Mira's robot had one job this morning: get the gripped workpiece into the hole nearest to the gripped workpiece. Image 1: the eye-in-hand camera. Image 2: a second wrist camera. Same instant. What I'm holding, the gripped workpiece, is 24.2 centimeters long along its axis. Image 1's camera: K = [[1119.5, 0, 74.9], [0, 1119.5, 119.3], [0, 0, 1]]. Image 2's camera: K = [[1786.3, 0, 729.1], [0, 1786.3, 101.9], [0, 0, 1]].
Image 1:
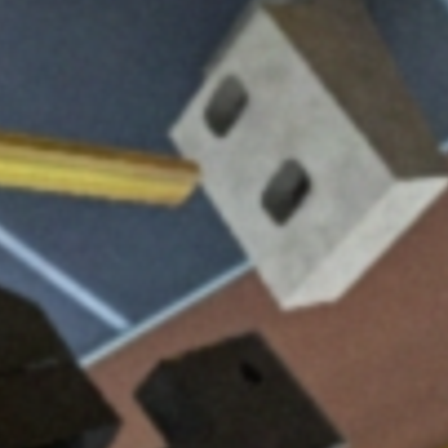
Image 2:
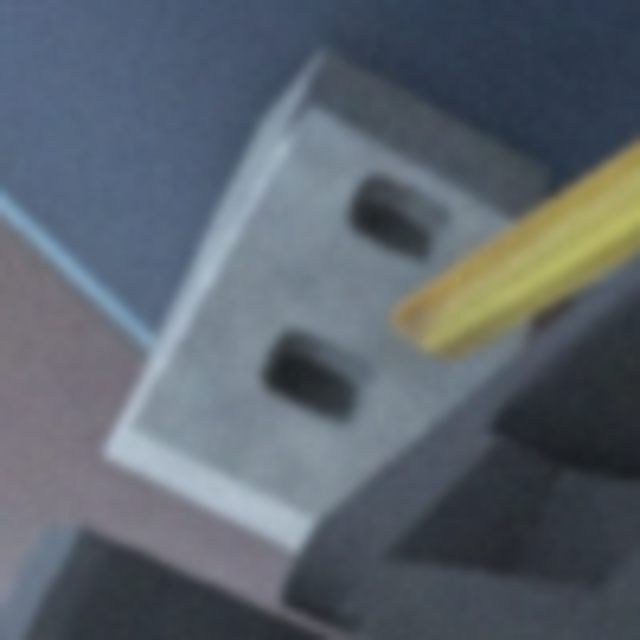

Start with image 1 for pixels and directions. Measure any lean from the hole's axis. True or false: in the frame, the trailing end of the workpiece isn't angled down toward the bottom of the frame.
True
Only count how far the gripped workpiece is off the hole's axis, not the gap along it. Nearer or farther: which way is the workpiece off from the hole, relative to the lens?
Nearer
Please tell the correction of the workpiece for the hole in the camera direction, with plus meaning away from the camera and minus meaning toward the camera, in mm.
+3.4 mm
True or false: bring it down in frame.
True
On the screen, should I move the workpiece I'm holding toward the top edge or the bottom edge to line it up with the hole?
bottom
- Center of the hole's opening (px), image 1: (285, 191)
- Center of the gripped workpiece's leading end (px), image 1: (185, 183)
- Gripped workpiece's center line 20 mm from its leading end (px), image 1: (110, 173)
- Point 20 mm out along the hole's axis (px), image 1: (221, 197)
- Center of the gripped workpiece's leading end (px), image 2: (429, 330)
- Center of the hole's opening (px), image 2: (320, 376)
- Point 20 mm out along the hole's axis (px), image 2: (361, 342)
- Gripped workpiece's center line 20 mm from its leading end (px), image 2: (505, 281)
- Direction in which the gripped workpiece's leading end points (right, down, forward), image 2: [-0.57, 0.38, 0.73]
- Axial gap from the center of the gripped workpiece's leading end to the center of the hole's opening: 33.2 mm
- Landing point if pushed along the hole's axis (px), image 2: (354, 387)
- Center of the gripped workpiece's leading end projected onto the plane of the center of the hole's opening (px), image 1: (295, 174)
